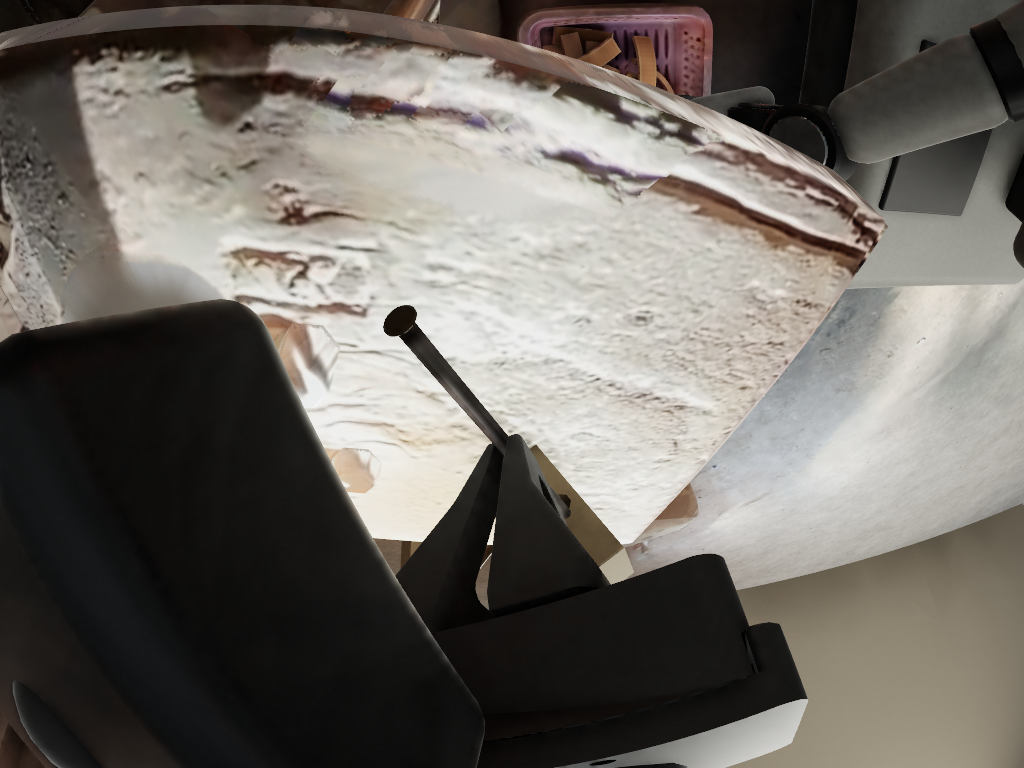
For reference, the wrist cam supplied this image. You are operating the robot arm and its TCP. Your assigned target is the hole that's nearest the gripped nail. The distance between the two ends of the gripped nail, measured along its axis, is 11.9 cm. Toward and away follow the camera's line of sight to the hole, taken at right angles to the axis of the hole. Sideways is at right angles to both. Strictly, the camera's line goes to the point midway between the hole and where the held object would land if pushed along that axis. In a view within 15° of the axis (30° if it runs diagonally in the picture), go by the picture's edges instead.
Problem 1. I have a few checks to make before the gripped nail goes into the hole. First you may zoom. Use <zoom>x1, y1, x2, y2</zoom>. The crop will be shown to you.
<zoom>510, 470, 610, 570</zoom>
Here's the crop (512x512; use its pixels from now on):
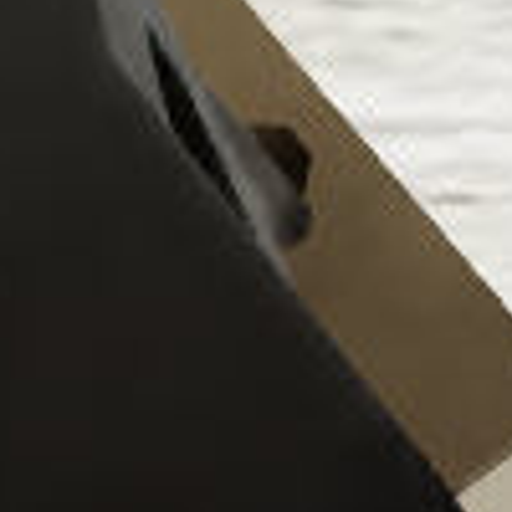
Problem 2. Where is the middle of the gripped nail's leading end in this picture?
[283, 224]
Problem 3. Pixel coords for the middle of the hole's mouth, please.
[259, 170]
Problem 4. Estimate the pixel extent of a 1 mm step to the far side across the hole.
10.6
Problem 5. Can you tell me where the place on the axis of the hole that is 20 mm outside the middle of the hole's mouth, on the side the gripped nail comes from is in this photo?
[193, 58]
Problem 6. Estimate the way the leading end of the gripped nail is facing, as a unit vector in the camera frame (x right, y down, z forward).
[0.40, 0.56, 0.72]
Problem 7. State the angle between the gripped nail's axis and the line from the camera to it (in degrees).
28 degrees
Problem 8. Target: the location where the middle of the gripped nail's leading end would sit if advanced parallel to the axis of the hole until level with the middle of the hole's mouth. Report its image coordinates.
[295, 245]
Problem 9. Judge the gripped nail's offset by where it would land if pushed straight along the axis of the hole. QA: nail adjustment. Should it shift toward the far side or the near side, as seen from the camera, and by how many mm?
Far side, 7.6 mm
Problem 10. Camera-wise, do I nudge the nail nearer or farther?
farther
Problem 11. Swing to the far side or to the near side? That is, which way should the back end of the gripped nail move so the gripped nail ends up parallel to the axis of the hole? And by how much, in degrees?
0 degrees
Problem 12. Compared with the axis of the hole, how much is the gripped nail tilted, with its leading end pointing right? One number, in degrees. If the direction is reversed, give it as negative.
5
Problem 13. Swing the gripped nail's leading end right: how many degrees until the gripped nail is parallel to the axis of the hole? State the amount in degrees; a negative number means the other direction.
-5
